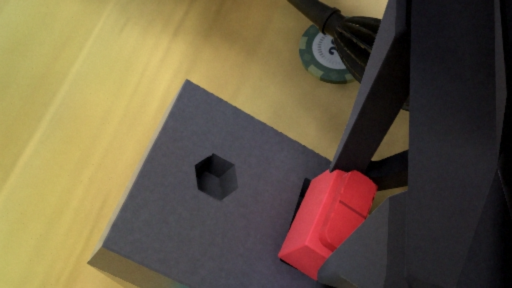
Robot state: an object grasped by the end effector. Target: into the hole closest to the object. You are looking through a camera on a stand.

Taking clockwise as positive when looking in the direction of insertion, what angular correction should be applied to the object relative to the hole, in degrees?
-6.5°
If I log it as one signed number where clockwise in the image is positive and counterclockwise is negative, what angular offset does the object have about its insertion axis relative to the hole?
6.5°
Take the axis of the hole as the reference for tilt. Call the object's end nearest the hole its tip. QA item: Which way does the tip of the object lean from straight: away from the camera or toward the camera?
The tip leans 2.6° away from the camera.
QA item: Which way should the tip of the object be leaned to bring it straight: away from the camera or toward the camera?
The tip should be leaned 2.6° toward the camera.
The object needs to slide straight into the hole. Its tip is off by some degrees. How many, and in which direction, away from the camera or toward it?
2.6 degrees, away from the camera.
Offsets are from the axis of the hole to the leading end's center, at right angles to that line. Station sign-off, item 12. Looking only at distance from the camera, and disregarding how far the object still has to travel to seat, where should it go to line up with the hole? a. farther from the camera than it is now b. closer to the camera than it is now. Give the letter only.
a
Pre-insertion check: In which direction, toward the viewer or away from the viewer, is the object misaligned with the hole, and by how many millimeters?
Toward the viewer, 1 mm
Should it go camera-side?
No.
